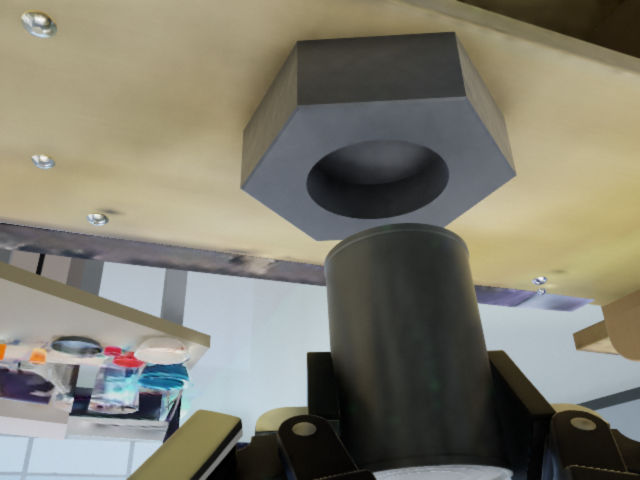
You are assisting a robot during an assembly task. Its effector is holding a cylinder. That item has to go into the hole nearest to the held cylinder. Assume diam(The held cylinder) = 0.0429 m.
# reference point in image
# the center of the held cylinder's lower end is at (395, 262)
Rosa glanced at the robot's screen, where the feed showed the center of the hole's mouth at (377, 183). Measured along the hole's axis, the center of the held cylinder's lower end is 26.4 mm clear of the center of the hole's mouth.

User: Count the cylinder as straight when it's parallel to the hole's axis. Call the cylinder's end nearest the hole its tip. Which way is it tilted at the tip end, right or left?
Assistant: left
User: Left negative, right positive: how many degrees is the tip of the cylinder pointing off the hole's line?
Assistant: -2.0°
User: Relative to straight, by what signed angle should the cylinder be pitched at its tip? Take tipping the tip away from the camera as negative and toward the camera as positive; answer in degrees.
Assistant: +3.5°
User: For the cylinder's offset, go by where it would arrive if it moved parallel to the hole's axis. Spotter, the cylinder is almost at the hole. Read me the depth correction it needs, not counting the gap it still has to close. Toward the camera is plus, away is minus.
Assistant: +3 mm
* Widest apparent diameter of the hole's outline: 143 px
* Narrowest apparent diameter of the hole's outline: 78 px
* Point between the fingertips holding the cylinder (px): (404, 375)
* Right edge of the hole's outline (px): (449, 176)
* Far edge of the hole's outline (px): (380, 218)
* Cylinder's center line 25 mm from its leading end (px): (405, 340)
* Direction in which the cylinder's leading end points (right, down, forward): [-0.04, -0.85, 0.52]
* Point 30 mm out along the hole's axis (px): (383, 269)
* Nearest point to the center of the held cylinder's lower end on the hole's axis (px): (383, 258)
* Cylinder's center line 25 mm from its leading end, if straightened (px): (402, 342)
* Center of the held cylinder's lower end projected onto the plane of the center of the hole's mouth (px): (388, 187)
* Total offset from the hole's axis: 5 mm
